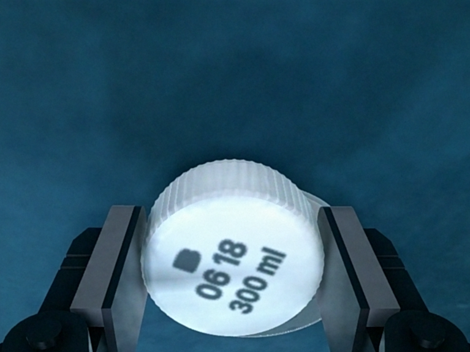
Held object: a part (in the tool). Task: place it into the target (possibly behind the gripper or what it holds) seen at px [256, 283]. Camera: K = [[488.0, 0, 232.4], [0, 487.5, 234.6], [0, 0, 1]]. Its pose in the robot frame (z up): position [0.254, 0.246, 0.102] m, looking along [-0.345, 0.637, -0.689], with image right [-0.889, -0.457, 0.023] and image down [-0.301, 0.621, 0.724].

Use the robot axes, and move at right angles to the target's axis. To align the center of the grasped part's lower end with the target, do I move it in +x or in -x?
-x
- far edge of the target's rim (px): (257, 336)
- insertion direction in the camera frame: [-0.02, -0.72, 0.69]
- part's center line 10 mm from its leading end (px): (232, 254)
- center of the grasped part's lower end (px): (231, 230)
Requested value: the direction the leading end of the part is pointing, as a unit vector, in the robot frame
[-0.10, 0.18, -0.98]
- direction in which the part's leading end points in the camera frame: [-0.01, -0.56, 0.83]
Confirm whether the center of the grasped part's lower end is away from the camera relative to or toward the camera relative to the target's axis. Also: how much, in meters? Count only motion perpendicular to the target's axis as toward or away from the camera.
0.030 m toward
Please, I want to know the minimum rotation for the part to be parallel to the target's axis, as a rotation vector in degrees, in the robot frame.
[-10, -6, 0]
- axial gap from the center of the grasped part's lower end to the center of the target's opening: 0.006 m
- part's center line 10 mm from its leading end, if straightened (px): (232, 261)
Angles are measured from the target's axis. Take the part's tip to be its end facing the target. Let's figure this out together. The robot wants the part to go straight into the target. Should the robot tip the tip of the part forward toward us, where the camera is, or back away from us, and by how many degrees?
Forward toward us, 12 degrees.
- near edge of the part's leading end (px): (226, 158)
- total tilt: 12°
